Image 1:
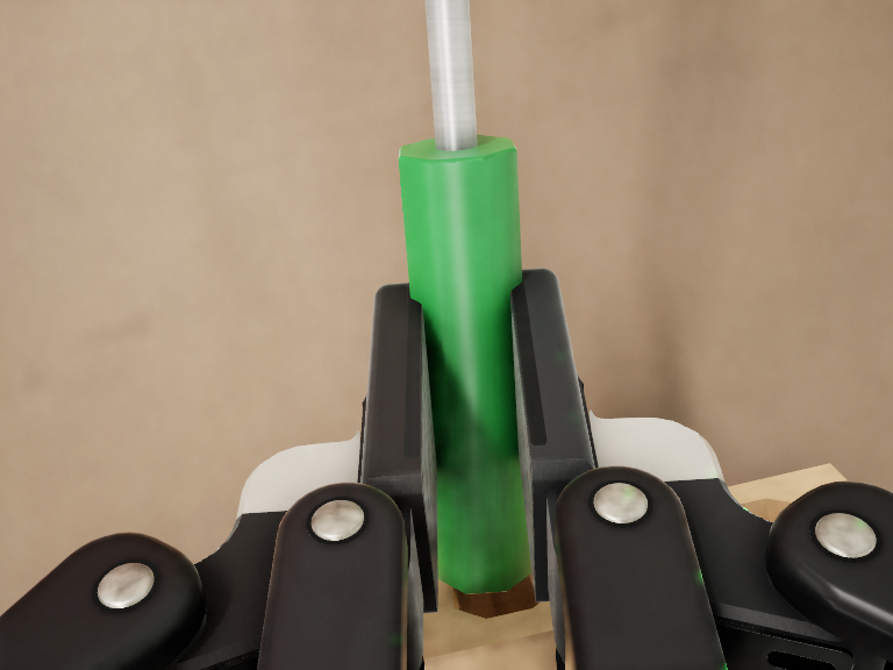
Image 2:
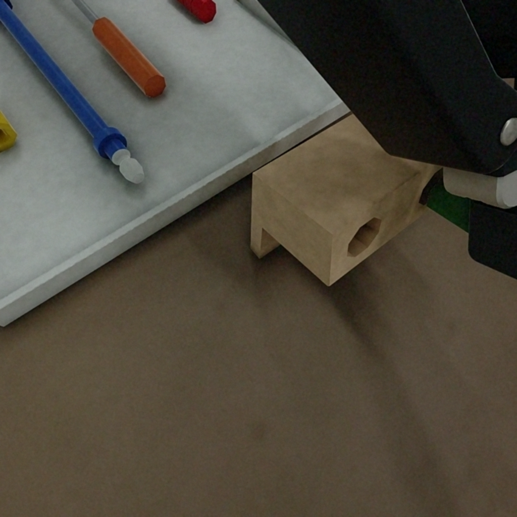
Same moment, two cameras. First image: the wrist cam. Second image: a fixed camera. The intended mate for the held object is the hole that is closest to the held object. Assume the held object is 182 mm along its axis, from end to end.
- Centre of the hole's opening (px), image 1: (506, 584)
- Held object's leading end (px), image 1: (484, 564)
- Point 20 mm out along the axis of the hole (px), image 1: (472, 455)
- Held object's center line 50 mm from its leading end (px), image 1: (461, 226)
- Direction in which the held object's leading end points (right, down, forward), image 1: [0.07, 0.92, 0.38]
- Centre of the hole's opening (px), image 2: (434, 185)
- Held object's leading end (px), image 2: (442, 191)
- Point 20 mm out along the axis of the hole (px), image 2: (488, 214)
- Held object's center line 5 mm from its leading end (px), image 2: (453, 198)
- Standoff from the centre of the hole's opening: 2 mm
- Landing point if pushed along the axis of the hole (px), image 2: (436, 188)
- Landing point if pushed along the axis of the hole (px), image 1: (487, 577)
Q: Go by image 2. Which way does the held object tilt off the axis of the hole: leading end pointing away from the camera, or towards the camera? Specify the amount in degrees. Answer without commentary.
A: Away, 12.3°
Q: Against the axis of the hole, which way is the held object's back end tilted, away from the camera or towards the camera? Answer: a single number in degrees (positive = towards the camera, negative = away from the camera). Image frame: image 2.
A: +12.3
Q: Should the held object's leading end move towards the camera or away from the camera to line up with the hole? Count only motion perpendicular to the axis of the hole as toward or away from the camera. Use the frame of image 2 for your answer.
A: Towards
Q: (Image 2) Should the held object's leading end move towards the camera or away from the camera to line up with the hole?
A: Towards
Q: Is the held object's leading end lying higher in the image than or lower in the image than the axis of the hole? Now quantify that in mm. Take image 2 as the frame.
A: Lower, 1 mm
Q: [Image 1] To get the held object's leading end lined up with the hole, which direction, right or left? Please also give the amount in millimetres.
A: Right, 2 mm
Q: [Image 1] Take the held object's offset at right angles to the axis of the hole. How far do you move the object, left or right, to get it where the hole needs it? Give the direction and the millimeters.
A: 2 mm right
